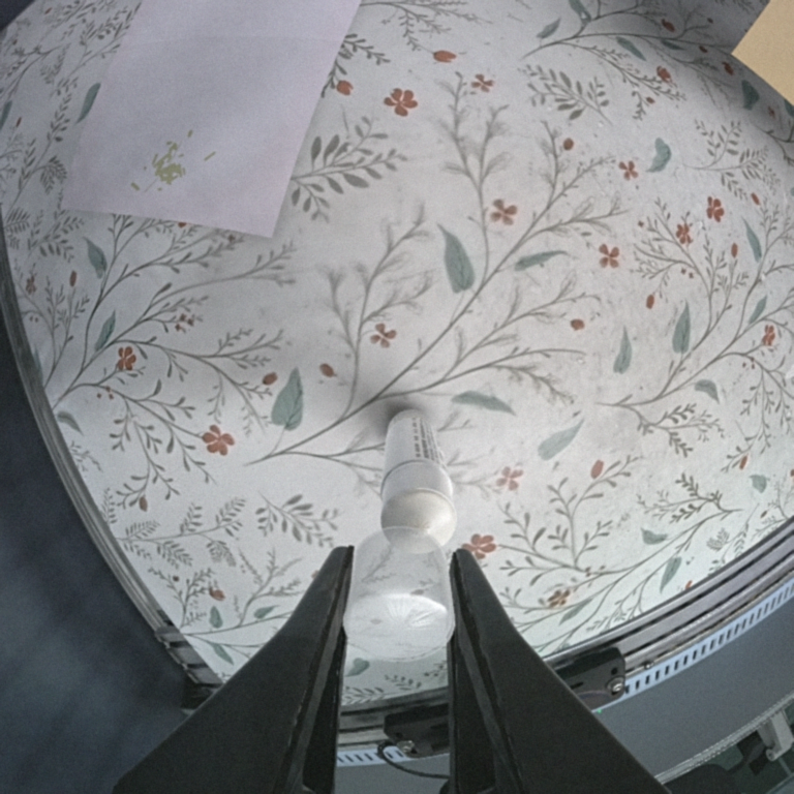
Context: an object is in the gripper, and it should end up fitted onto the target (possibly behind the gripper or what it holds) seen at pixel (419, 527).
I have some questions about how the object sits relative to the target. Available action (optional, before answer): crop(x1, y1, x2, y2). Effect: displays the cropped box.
crop(310, 460, 520, 670)
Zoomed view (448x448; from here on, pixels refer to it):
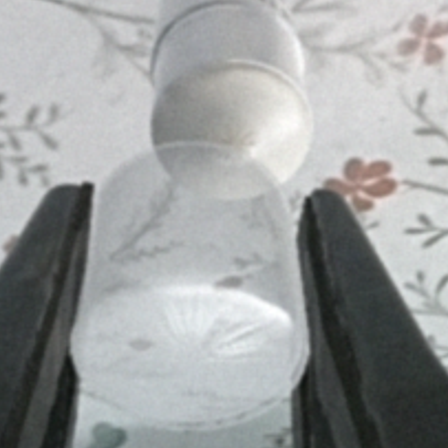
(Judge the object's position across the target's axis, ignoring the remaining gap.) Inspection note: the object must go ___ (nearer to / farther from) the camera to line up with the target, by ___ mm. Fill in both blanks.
Nearer to, 4.5 mm
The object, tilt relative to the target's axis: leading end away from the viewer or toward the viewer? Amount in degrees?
1 deg away
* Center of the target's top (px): (233, 145)
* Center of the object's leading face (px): (191, 225)
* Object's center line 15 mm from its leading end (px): (190, 299)
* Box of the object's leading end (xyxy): [91, 140, 291, 299]
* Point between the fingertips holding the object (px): (192, 229)
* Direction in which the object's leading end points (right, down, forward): [0.01, -0.21, 0.98]
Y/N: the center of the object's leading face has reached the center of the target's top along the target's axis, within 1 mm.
No
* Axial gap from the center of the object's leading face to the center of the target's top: 12.6 mm
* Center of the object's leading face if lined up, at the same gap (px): (236, 196)
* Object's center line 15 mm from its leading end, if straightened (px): (191, 301)
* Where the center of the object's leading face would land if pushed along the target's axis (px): (191, 172)
